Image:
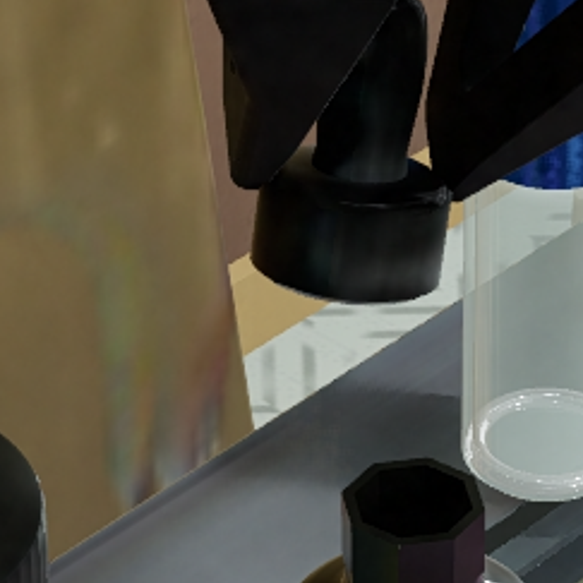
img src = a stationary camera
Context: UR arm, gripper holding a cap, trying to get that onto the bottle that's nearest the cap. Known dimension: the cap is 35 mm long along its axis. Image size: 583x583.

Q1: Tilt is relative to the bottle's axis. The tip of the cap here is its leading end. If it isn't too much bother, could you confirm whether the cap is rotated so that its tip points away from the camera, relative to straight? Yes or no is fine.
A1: No

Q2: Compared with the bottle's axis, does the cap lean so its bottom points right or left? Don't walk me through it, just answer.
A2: Left

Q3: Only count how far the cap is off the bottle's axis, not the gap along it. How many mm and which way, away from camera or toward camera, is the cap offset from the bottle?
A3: 1.5 mm away from the camera.

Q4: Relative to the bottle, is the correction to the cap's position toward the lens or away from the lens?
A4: Toward the lens
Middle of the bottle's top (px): [412, 500]
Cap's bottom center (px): [344, 276]
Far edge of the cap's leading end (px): [341, 244]
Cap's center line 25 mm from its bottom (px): [372, 68]
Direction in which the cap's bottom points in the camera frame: [-0.13, 0.94, 0.32]
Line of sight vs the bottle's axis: 52 deg
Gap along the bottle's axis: 31.3 mm
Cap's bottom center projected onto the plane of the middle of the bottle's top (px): [345, 493]
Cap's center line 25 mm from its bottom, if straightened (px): [342, 92]
